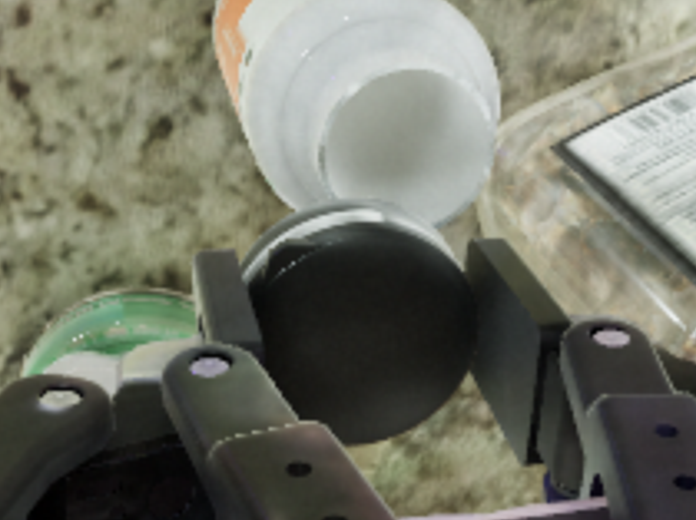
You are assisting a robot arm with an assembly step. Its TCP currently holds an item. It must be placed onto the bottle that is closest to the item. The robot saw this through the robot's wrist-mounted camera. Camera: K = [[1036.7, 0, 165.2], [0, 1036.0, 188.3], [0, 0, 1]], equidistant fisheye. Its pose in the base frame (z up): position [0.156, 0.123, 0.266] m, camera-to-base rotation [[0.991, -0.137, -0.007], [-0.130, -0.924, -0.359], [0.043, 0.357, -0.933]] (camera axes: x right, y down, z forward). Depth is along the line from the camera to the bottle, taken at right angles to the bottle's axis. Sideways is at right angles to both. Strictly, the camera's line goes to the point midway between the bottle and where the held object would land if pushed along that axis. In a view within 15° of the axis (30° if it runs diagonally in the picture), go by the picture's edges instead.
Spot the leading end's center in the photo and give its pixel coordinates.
(345, 305)
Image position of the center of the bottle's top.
(408, 152)
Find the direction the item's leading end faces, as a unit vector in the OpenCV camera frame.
[0.00, -0.37, 0.93]
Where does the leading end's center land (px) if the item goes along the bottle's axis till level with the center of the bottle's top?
(334, 280)
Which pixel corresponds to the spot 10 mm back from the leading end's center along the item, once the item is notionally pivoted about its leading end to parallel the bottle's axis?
(357, 334)
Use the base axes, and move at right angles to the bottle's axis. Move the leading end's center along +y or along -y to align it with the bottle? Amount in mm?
+y, 22.3 mm
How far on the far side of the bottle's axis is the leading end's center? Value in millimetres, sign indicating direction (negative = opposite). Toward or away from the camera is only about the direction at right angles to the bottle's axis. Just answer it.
14.2
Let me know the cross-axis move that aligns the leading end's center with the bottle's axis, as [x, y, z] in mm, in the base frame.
[14.5, 22.3, 0.0]
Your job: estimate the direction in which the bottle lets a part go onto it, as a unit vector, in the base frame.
[0.00, 0.00, -1.00]
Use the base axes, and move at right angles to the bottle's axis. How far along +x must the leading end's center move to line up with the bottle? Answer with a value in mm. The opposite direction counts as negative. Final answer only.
14.5
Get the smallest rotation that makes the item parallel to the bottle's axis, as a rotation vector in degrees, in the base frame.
[-1, 2, 0]
